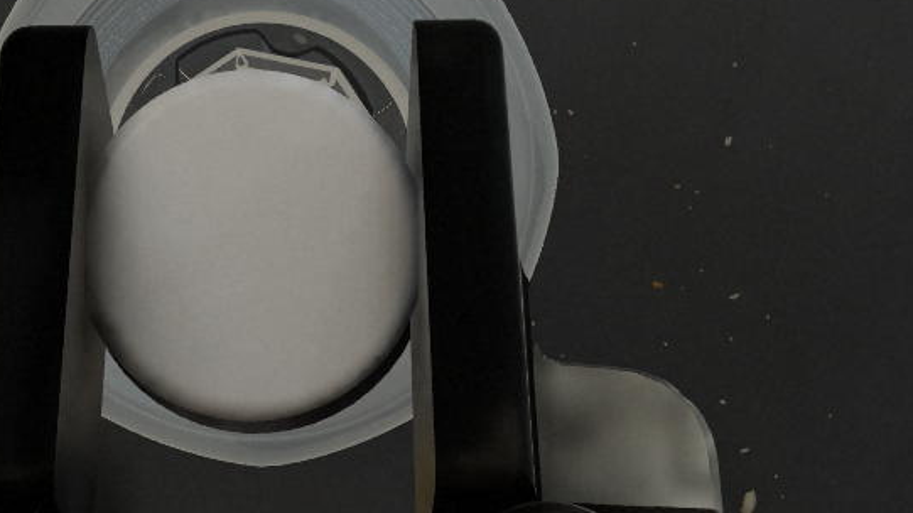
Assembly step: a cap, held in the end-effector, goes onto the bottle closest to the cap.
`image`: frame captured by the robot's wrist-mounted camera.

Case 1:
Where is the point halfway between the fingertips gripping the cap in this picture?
(254, 84)

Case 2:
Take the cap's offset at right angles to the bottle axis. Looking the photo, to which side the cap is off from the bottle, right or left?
Left

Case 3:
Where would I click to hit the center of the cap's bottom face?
(256, 259)

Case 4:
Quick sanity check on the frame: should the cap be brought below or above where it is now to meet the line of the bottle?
Above

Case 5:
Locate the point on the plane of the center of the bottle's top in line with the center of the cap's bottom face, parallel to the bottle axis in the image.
(256, 257)

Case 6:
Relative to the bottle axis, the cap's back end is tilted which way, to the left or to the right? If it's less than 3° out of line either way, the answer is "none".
none

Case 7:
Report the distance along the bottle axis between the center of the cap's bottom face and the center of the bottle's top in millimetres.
Hard to tell when looking along the axis: roughly 0 to 11 mm. A look from the side would help.

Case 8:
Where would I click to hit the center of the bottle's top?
(264, 178)

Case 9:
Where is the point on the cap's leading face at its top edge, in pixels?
(257, 89)

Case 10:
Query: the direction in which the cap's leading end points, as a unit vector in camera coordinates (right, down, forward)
[0.02, 0.15, 0.99]

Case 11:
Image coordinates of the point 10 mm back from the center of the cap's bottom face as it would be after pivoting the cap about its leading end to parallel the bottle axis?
(256, 267)

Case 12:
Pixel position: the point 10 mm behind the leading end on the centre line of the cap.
(252, 248)

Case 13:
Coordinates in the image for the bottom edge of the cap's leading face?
(255, 433)

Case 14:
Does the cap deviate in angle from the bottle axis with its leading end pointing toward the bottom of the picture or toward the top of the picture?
Down

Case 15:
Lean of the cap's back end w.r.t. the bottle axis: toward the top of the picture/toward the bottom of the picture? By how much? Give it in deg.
8° up

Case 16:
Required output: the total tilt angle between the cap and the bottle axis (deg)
8
